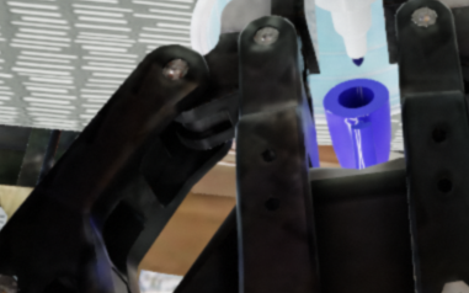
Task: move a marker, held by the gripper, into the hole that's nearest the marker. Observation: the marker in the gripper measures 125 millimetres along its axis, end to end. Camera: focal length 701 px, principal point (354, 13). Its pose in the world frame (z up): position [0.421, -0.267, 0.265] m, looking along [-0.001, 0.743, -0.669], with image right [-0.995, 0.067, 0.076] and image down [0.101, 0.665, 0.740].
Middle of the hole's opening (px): (355, 97)
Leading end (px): (359, 65)
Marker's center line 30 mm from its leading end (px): (350, 8)
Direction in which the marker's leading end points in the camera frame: [0.09, 0.60, 0.80]
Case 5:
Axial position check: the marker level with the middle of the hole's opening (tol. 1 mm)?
No
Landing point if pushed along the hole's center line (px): (363, 96)
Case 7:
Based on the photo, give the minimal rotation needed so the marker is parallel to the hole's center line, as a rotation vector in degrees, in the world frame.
[7, 0, 0]
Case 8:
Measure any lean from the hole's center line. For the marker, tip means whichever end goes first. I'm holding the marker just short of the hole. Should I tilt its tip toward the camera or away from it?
Toward the camera.
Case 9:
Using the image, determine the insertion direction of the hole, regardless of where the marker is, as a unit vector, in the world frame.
[-0.02, 1.00, 0.03]
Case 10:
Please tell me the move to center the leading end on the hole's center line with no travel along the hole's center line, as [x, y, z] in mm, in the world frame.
[2.4, 0.0, 0.0]
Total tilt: 7°
